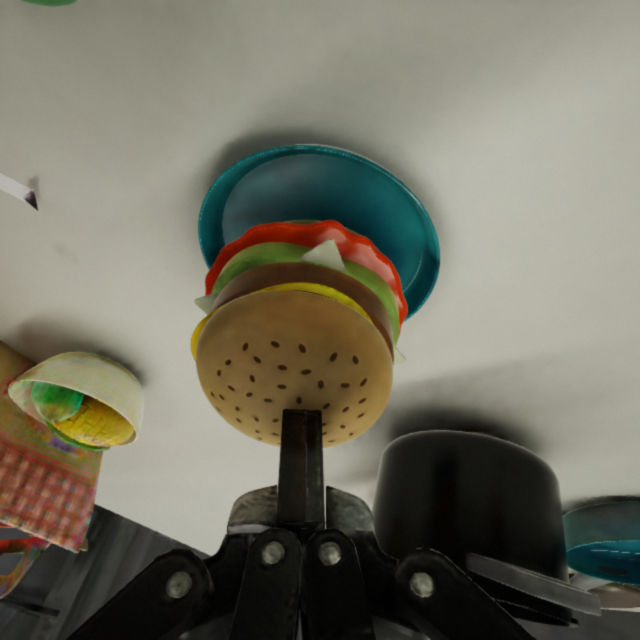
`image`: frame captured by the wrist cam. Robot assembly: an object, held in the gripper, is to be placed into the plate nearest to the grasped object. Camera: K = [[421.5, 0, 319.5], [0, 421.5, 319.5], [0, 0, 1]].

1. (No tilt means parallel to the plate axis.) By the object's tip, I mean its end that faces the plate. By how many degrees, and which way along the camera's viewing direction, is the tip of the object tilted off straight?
9° away from the camera
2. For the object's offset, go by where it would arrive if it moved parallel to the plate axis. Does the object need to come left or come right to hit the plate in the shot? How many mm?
Left, 2.2 mm
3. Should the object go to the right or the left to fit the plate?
It should go to the left.
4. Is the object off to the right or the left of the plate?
It's off to the right.
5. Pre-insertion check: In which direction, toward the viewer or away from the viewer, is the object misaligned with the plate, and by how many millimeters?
Away from the viewer, 10.0 mm
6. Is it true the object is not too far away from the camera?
No
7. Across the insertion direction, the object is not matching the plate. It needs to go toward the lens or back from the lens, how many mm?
Toward the lens, 10.0 mm.
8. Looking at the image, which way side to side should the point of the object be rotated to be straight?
Right
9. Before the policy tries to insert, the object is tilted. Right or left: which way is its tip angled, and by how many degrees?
Left, 3 degrees
